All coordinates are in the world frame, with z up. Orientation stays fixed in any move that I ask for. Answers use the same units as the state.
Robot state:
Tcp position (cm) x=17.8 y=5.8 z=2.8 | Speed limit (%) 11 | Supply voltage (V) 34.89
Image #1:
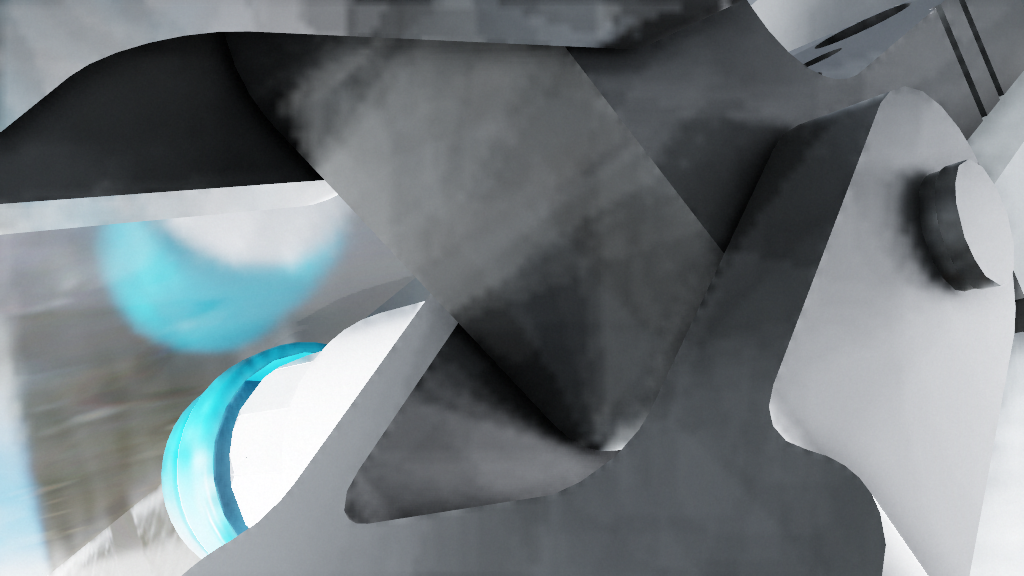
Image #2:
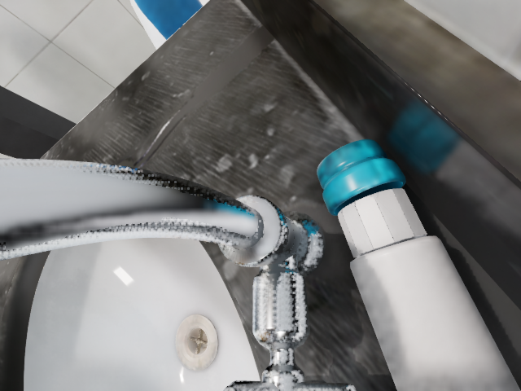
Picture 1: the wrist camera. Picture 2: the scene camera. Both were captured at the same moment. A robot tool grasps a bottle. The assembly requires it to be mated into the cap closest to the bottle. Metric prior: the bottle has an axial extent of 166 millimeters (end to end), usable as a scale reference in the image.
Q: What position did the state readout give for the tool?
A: x=17.8 y=5.8 z=2.8
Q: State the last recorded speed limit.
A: 11%
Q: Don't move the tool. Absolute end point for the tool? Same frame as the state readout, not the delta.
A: x=17.8 y=5.8 z=2.8
